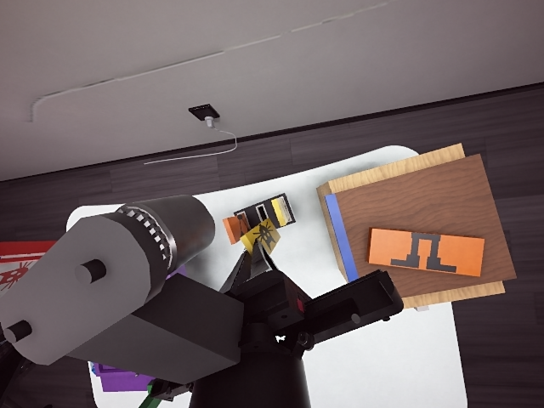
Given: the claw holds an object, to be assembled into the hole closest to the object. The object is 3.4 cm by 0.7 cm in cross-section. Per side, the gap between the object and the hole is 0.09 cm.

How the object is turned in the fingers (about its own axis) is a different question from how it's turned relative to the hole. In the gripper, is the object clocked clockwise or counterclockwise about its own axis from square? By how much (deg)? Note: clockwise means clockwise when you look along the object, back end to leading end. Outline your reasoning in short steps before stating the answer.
Across its leading end, its midline runs from (266, 218) to (279, 238)
Square in the fingers, that would run from (266, 218) to (279, 238)
So it's rolled about 0°
Final answer: 0 deg

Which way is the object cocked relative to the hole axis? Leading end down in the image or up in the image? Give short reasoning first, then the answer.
Leading end at (273, 228)
50 mm back along its center line: (263, 238)
If it were straight, that would be at (267, 235)
The difference has a component of 3.2 px down in the image
At about 0.83 px/mm, that's 3.2 / 0.83 = 3.9 mm
Its back end leans asin(3.9 / 50) = 4° that way, so its leading end points up in the image
Final answer: up

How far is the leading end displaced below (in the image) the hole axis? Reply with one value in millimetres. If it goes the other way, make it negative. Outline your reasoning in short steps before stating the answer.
Leading end at (273, 228), hole at (263, 217)
Gap along the axis ≈ 22.2 mm
Pushed straight in, it lands at (274, 226)
Its miss has a component of 8.6 px down in the image
Scale that way ≈ 0.62 px/mm
Offset = 8.6 / 0.62 = 13.9 mm
Final answer: 13.9

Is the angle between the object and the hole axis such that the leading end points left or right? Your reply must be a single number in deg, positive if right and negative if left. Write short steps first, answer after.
Leading end at (273, 228)
50 mm back along its center line: (263, 238)
If it were straight, that would be at (267, 235)
The difference has a component of 3.4 px left
At about 0.83 px/mm, that's 3.4 / 0.83 = 4.1 mm
Its back end leans asin(4.1 / 50) = 5° that way, so its leading end points right
Final answer: 5

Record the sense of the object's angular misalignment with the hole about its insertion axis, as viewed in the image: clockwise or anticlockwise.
anticlockwise

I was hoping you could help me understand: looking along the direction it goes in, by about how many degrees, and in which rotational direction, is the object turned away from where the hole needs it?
11° counterclockwise

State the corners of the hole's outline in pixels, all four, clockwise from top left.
(256, 207), (262, 205), (270, 227), (264, 229)

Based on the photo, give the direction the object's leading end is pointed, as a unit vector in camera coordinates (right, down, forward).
[0.23, -0.10, 0.97]
